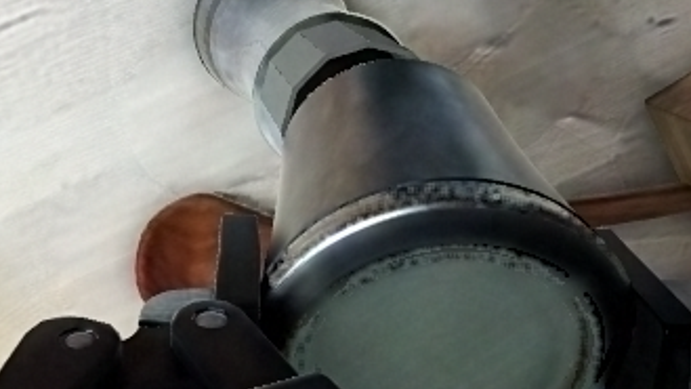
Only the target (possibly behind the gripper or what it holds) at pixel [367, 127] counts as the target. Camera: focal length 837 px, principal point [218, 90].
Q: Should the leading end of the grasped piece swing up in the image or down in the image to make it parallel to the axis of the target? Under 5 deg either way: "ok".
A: down

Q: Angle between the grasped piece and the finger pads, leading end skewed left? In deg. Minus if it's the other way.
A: 0.9

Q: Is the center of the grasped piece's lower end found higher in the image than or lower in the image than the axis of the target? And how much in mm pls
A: lower, 0.7 mm

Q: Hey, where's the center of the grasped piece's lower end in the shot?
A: [387, 150]

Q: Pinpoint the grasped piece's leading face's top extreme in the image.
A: [399, 56]

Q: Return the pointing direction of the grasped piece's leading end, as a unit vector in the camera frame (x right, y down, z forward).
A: [0.02, -0.52, 0.86]

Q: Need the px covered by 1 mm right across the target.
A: 3.9

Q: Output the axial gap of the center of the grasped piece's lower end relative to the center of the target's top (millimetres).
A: 17.2 mm

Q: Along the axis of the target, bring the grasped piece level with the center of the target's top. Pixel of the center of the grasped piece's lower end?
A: [367, 130]

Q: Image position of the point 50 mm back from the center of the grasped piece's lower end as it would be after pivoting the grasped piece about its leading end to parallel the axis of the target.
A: [472, 237]
